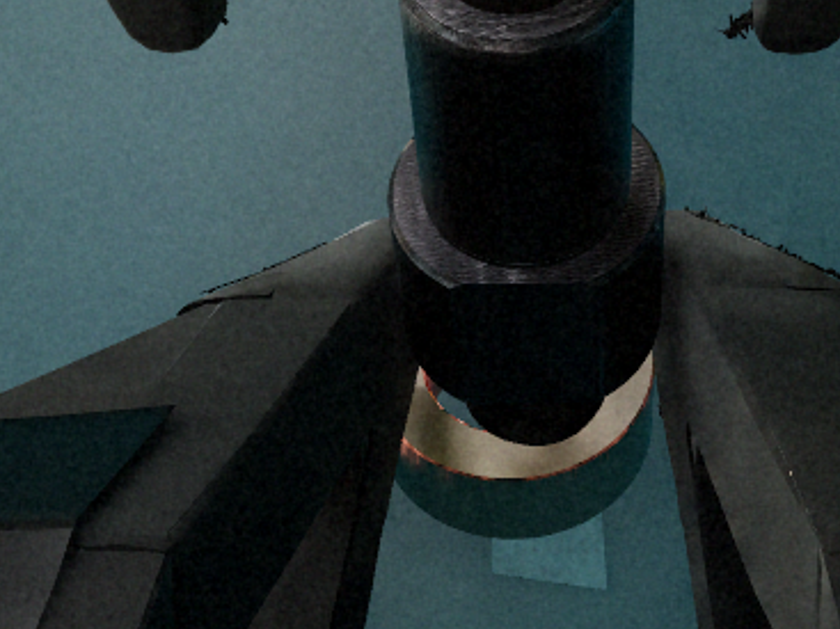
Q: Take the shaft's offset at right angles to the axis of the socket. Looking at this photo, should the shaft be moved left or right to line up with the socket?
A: It should be moved left.

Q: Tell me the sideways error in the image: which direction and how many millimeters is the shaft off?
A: Right, 2 mm

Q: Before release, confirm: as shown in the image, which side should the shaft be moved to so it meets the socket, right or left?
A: Left

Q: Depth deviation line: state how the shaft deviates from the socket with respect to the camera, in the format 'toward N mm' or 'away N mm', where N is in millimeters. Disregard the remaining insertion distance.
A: toward 7 mm

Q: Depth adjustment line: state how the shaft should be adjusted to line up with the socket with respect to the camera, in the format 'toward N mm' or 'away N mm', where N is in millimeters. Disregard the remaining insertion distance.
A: away 7 mm
